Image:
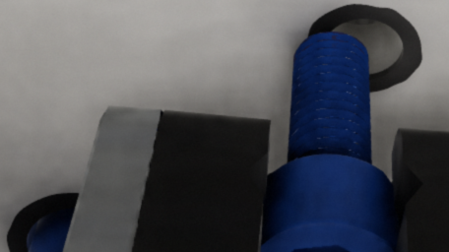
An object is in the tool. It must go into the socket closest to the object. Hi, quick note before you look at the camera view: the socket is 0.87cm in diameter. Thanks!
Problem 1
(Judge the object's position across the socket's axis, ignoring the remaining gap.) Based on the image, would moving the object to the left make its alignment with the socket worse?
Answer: Yes

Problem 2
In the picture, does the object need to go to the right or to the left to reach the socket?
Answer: It needs to go to the right.
